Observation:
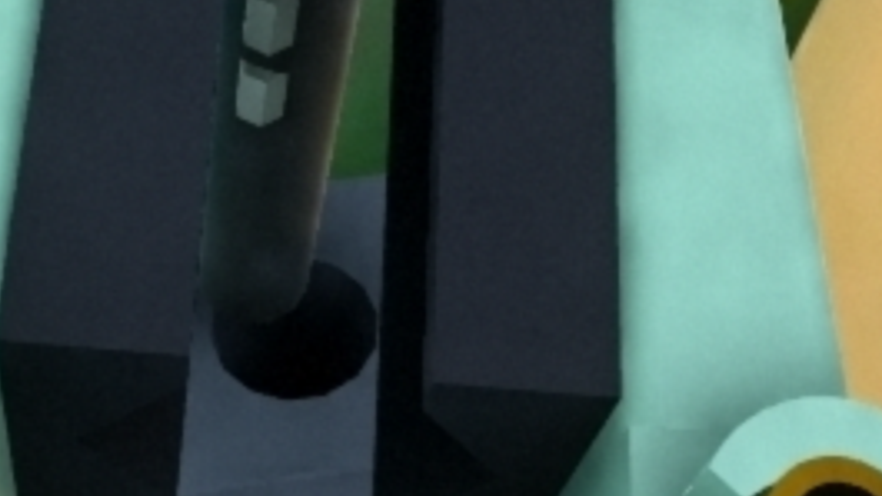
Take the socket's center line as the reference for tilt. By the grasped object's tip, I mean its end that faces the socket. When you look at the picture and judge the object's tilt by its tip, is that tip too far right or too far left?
The tip is too far left.
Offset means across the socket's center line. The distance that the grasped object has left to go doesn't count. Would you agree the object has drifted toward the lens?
No
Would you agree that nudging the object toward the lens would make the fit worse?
No
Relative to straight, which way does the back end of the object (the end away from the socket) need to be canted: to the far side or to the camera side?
Far side
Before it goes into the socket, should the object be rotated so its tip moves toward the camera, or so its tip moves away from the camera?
It should be rotated so its tip moves toward the camera.
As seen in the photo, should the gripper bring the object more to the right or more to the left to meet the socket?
It should bring it more to the right.
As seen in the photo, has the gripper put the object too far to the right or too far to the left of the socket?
It has put it too far to the left.
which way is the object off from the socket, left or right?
left
